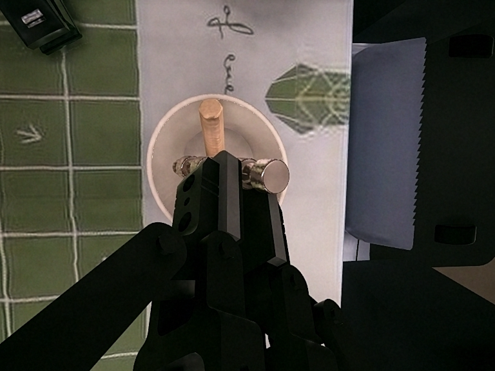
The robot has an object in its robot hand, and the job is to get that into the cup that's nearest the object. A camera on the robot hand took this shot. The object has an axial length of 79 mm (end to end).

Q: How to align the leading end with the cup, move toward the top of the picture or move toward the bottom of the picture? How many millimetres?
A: Down, 2.7 mm

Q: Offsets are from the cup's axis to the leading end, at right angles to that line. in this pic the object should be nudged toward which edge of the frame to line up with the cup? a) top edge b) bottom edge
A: b

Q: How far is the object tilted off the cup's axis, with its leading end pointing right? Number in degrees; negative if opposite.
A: -27.6

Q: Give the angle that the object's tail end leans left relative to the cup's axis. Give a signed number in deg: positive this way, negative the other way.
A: -27.6

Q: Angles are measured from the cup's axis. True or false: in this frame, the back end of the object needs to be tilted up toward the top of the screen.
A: False

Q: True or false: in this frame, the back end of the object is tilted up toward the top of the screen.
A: True

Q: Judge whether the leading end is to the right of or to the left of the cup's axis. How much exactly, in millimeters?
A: Left, 19.2 mm

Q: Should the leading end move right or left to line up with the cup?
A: Right
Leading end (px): [179, 166]
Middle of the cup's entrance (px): [217, 171]
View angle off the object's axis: 23.0°
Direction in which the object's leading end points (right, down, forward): [-0.55, -0.08, 0.83]

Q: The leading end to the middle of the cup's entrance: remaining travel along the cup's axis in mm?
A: Can't tell exactly from nearly end-on: roughly 0 to 15 mm. A side view would help.
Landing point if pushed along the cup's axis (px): [179, 166]
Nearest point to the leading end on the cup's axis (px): [217, 171]
